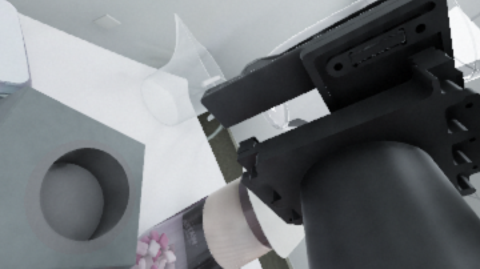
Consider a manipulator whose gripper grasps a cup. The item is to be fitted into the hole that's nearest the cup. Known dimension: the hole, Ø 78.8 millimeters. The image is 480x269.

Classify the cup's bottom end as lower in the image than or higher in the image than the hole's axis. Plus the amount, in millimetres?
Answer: Lower, 4.0 mm
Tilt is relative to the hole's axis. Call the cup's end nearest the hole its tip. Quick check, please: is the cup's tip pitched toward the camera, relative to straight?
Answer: No
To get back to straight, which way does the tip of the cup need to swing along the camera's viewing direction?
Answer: Toward the camera
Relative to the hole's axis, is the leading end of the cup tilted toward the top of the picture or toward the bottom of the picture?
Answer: Up
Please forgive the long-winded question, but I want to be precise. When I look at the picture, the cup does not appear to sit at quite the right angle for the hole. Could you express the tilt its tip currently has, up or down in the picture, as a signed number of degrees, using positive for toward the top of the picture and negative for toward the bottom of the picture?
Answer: +5°
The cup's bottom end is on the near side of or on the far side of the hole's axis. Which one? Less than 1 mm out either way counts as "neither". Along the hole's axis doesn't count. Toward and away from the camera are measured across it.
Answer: Near side
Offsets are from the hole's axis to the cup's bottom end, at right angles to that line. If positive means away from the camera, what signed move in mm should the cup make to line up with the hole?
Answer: +2.9 mm
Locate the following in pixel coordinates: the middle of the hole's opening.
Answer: x=93, y=188
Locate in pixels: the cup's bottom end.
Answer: x=269, y=98
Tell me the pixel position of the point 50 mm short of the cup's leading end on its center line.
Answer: x=319, y=76
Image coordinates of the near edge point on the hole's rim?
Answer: x=42, y=215
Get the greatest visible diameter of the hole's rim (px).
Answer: 95 px
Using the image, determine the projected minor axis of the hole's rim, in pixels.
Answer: 88 px
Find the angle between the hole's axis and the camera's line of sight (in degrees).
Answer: 46 degrees
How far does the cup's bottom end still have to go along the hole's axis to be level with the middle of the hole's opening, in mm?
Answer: 177.4 mm
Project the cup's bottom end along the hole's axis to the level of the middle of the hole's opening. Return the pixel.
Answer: x=92, y=194
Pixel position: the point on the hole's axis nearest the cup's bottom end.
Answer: x=267, y=94
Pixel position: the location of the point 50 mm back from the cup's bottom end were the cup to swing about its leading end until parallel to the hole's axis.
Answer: x=315, y=72
